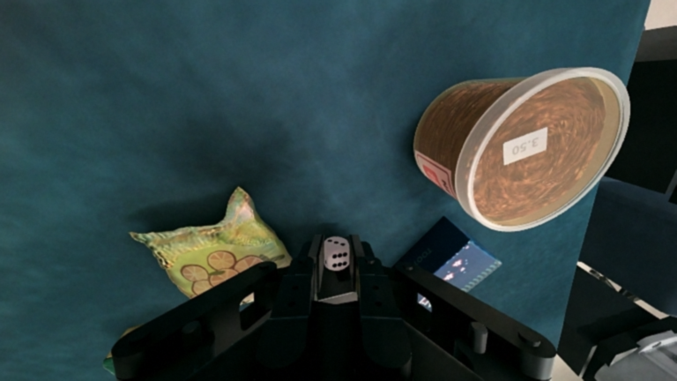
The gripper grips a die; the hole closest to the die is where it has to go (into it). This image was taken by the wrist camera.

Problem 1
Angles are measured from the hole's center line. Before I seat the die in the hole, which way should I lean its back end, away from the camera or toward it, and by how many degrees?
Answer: Toward the camera, by 9 degrees.

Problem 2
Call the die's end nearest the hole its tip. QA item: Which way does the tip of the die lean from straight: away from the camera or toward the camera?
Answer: The tip leans 9° toward the camera.

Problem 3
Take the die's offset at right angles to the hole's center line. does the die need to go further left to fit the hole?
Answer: no

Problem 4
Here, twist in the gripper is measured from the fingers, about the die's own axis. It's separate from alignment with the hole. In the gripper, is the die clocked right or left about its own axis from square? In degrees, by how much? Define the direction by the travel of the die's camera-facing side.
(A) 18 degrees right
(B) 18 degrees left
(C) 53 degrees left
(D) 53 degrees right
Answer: A

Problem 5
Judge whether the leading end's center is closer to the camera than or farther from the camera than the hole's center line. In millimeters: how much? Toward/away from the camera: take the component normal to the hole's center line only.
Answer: 3.3 mm farther

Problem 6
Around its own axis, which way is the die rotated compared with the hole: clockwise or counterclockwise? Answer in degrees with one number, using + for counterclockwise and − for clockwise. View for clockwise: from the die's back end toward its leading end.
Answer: 2

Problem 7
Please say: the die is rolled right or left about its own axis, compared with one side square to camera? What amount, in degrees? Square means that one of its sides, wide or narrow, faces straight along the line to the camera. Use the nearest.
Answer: 17 degrees right

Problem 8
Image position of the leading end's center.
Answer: (336, 263)

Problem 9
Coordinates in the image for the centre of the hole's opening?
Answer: (347, 269)

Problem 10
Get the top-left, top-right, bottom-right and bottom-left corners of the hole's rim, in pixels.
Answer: (332, 263), (354, 258), (363, 276), (338, 282)

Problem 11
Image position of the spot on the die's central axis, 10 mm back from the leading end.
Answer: (336, 251)

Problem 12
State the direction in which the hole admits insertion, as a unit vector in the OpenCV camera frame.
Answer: [-0.01, 0.90, 0.44]

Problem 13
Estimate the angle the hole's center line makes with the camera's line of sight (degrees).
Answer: 43

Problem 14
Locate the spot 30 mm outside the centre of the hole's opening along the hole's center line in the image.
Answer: (348, 237)

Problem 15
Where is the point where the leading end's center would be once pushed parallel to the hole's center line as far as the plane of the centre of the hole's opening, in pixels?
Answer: (336, 266)

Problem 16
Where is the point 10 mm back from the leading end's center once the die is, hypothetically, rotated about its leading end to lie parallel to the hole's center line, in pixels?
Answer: (336, 253)
